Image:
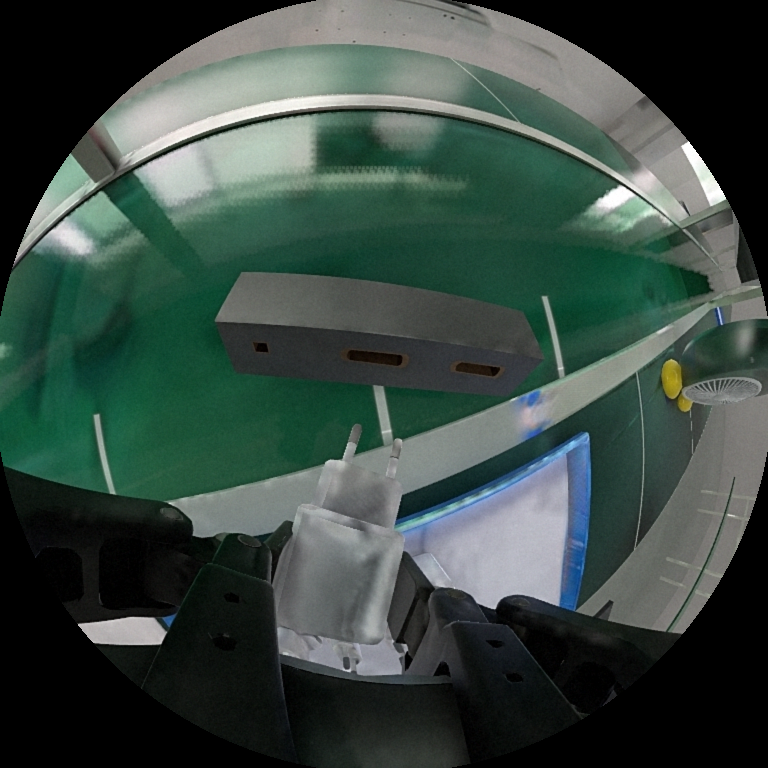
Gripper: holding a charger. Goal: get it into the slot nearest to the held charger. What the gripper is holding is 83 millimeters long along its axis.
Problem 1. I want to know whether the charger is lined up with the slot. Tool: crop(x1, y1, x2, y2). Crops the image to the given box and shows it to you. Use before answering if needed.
crop(230, 260, 600, 630)
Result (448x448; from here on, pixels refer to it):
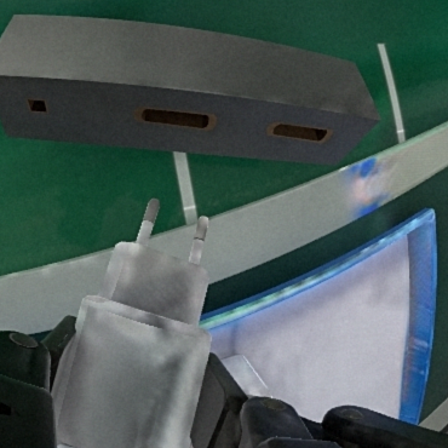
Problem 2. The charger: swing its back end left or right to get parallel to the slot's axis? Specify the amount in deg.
15° right
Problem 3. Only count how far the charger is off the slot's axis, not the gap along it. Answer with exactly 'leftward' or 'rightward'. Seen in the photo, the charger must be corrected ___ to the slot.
leftward
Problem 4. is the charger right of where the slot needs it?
yes
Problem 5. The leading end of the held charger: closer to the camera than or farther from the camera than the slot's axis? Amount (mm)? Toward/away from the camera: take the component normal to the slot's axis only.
7 mm farther
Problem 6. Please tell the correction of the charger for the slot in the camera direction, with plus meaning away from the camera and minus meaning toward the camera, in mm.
-7 mm
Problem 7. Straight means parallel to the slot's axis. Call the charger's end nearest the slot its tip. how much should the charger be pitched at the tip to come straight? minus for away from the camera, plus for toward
+2°
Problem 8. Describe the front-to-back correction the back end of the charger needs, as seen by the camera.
Leaning away from the camera
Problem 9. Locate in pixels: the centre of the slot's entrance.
(175,118)
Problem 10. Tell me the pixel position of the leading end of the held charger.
(180,208)
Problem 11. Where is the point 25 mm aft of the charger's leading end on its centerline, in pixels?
(161,275)
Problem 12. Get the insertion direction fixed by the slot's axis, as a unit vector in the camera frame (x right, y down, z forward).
[-0.02, -0.84, 0.54]
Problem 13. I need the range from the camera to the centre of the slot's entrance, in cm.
12.7 cm
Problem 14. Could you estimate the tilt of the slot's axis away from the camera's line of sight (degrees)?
51
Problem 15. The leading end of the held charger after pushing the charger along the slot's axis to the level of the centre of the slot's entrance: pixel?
(179,128)
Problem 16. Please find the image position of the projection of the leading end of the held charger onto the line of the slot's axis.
(176,200)
